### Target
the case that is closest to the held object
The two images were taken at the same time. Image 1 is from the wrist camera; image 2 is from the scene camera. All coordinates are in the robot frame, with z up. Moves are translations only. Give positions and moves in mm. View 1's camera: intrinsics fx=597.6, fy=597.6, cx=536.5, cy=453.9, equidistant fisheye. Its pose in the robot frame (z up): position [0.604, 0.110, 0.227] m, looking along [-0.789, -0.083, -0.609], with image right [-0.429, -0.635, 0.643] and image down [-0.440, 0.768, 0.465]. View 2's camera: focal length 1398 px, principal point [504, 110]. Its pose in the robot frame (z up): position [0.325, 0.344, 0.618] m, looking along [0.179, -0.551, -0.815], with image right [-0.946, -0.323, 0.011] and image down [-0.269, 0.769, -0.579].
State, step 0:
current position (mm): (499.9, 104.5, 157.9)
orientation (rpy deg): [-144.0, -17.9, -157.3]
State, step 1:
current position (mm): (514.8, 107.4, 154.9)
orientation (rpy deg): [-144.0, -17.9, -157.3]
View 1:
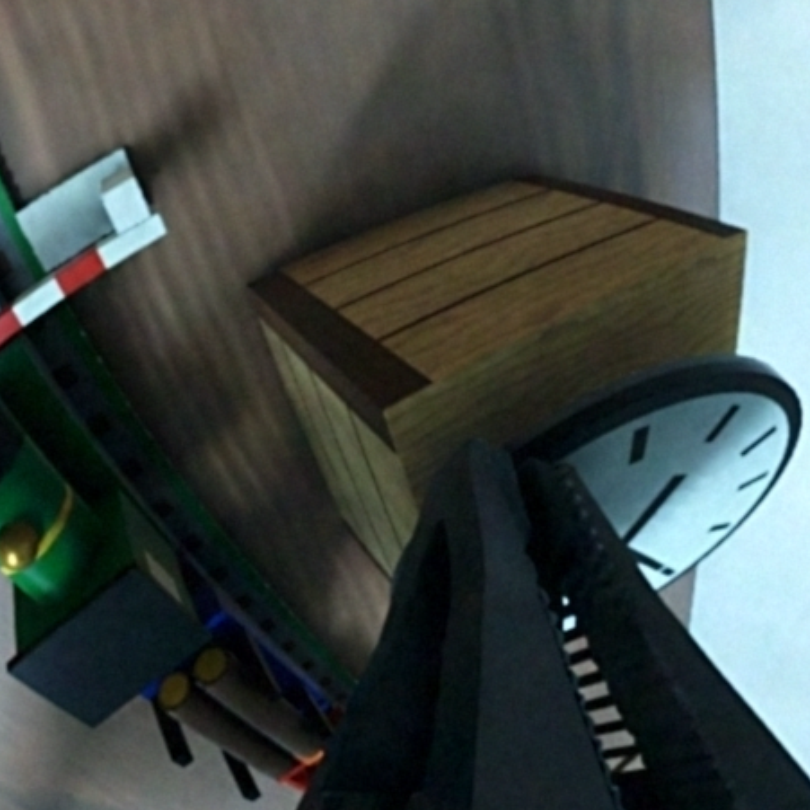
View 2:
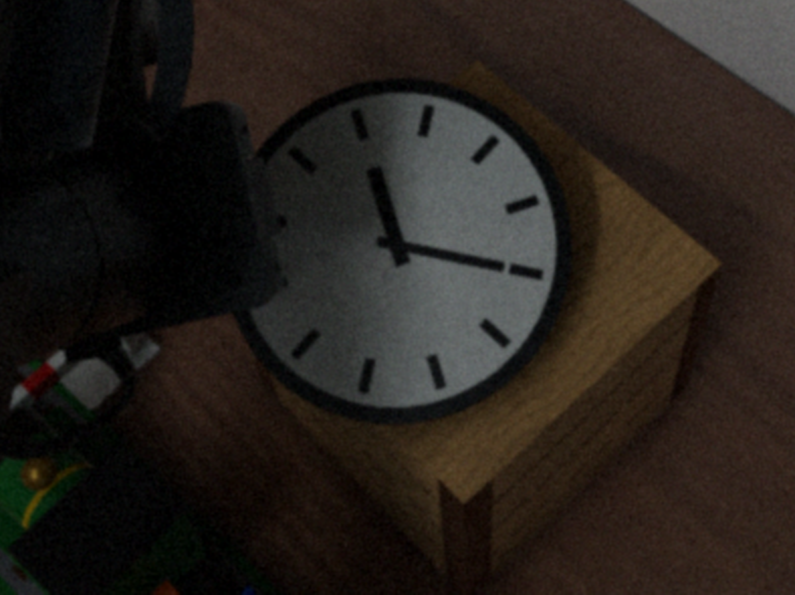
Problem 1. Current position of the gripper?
(514.8, 107.4, 154.9)
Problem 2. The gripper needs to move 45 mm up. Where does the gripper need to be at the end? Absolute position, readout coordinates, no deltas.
(514.8, 107.4, 199.9)
